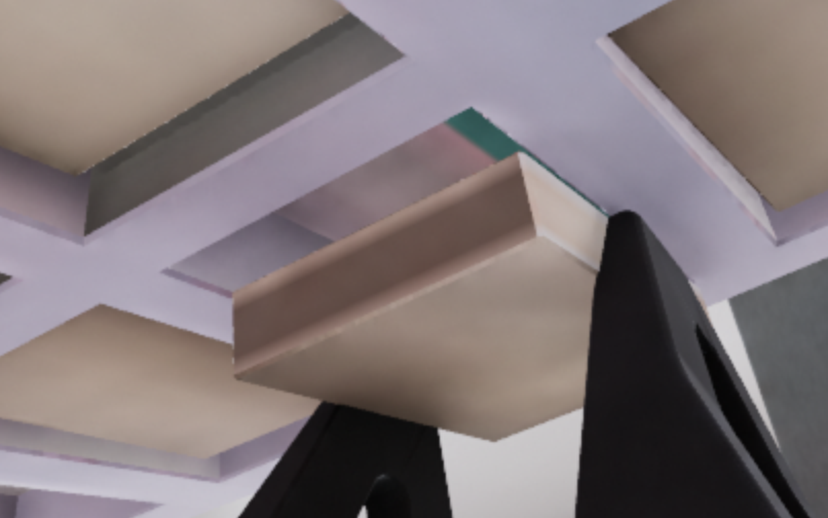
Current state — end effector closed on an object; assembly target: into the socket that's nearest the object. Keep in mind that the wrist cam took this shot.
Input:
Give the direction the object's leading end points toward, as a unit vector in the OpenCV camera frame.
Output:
[-0.22, -0.80, 0.56]
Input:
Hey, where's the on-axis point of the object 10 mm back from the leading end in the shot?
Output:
(512, 365)
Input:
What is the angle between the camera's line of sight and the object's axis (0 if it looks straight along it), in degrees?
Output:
66
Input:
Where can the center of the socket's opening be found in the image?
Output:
(465, 275)
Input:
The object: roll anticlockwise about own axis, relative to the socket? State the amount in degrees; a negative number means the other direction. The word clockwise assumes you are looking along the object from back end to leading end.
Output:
-1
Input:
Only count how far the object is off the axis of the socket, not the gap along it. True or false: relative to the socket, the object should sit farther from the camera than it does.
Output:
False
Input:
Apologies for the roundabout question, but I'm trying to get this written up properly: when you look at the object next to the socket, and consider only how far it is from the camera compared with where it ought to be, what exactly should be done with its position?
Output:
Move it closer to the camera
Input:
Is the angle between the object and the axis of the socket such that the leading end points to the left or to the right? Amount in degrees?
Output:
1 degree left
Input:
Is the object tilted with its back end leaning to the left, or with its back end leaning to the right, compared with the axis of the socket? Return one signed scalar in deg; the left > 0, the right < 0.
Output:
-1
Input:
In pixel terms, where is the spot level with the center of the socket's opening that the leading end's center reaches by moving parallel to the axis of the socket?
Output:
(494, 277)
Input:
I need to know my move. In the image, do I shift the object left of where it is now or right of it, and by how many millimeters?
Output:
Left of it, 3.7 mm
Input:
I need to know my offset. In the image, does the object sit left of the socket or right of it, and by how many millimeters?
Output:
Right of it, 3.7 mm
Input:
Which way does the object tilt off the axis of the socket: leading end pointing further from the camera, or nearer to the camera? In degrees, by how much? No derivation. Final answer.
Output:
2 degrees nearer
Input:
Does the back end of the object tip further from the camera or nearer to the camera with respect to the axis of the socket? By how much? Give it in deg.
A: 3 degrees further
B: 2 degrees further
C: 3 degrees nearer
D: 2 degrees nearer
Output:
B
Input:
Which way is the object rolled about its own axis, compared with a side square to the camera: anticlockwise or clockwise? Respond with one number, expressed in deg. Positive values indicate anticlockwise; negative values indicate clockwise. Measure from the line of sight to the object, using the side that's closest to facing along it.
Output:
27
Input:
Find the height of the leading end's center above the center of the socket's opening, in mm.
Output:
1.6
